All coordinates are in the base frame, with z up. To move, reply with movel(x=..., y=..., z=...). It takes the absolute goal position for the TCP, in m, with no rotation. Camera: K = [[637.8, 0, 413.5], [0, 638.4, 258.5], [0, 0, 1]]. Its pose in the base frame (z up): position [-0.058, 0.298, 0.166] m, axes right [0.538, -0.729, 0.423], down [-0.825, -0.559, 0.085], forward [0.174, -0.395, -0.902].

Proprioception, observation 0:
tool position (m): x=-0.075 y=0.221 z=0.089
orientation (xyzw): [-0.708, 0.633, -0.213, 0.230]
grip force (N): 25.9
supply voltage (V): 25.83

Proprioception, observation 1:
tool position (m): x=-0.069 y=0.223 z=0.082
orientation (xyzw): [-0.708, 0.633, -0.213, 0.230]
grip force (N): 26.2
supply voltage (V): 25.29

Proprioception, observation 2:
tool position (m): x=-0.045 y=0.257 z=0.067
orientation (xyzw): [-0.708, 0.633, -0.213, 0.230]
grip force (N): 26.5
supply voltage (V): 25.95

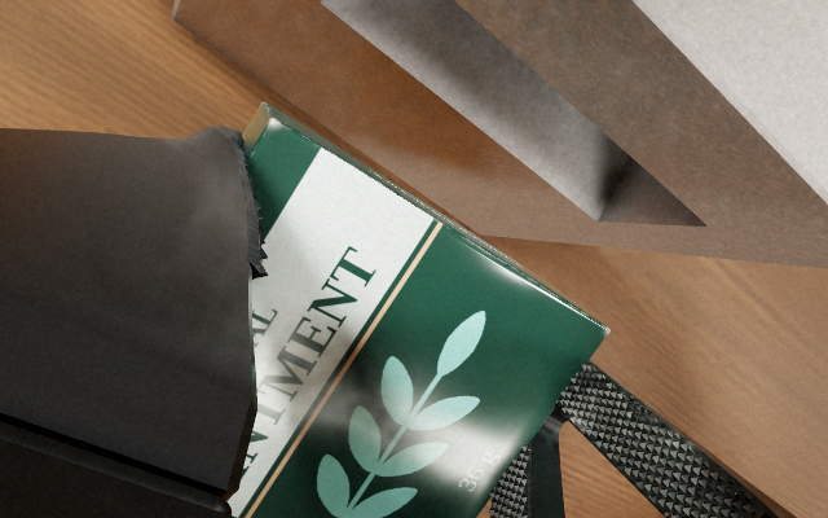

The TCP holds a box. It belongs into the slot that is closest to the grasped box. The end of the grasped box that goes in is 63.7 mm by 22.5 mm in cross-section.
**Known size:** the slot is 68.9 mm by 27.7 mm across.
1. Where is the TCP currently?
x=-0.045 y=0.257 z=0.067

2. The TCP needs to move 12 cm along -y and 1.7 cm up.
movel(x=-0.045, y=0.137, z=0.084)

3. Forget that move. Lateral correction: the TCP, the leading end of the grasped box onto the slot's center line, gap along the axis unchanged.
movel(x=-0.045, y=0.255, z=0.068)

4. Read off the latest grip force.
26.5 N
